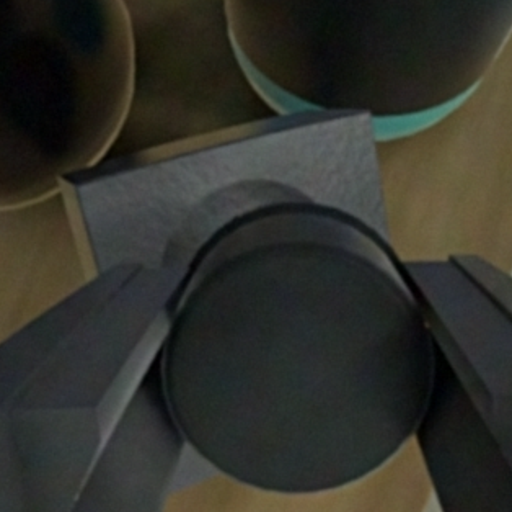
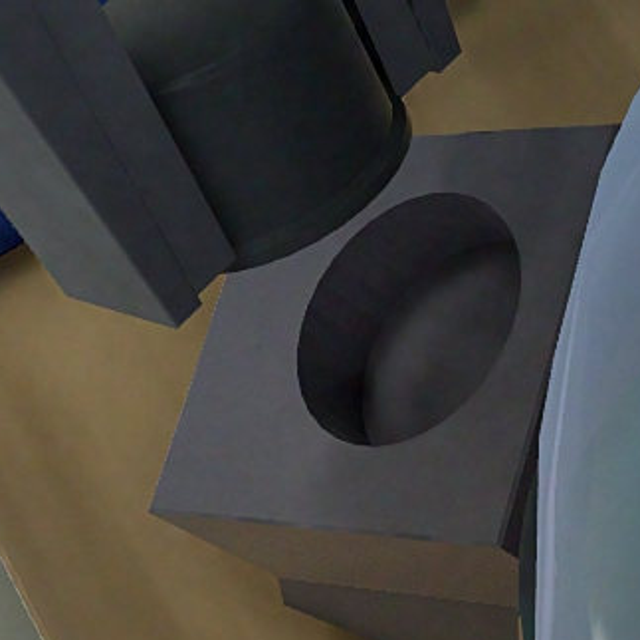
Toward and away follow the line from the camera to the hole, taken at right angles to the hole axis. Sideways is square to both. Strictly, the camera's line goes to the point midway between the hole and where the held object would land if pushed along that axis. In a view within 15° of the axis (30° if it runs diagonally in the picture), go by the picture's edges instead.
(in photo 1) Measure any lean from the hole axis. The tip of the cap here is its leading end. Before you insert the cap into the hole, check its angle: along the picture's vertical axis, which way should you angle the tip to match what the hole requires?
Down

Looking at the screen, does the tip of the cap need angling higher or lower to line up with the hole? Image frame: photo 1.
Lower

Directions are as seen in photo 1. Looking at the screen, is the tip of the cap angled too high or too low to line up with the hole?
Too high

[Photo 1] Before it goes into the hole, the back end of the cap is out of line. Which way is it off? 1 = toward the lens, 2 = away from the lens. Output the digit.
1

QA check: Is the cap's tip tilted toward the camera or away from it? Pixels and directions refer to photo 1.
The tip is tilted 19° away from the camera.

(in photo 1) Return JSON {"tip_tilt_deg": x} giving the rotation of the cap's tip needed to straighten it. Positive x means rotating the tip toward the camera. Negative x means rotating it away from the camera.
{"tip_tilt_deg": 19}

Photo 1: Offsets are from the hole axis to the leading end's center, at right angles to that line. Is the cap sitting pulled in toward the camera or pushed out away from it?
Pulled in toward the camera, 4.4 mm.

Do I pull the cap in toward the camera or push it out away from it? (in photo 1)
Push it out away from the camera, 4.4 mm.

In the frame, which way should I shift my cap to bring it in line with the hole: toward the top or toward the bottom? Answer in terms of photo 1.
top

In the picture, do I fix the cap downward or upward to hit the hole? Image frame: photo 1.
Fix it upward in the picture.
